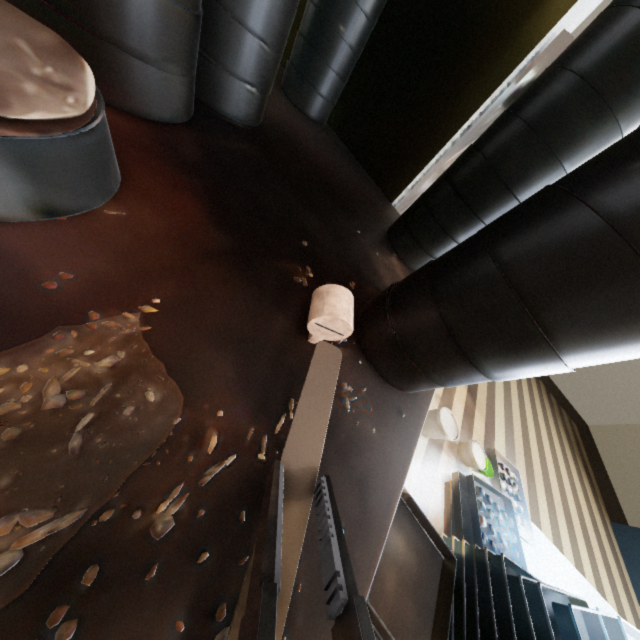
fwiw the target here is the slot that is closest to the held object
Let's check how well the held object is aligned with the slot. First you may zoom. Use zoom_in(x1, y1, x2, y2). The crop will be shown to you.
zoom_in(240, 310, 420, 490)
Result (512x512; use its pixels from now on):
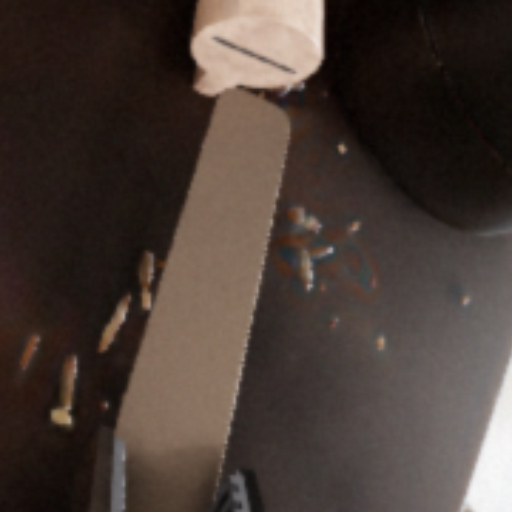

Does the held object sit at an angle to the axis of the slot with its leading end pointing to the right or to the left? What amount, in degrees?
right, 8.6°

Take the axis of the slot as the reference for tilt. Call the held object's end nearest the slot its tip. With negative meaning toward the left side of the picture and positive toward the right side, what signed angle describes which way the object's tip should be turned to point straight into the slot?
-8.6°

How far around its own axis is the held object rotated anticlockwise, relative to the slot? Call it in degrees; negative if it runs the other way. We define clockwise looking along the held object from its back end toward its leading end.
+5.1

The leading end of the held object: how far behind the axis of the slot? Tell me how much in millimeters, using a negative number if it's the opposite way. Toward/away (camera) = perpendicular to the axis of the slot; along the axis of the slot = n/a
+3

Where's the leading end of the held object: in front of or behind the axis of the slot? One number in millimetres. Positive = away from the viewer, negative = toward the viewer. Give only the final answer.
+3

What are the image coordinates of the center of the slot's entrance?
(255, 55)

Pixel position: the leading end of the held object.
(258, 97)

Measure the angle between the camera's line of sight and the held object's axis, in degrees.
62.9°

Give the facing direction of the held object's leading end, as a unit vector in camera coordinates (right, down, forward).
[0.25, -0.80, 0.54]

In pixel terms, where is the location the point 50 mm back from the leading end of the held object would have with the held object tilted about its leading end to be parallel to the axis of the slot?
(245, 251)

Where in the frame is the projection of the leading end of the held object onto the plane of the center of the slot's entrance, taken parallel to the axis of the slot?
(262, 60)

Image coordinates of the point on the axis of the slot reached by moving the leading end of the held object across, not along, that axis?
(251, 93)

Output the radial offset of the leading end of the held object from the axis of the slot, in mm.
4 mm
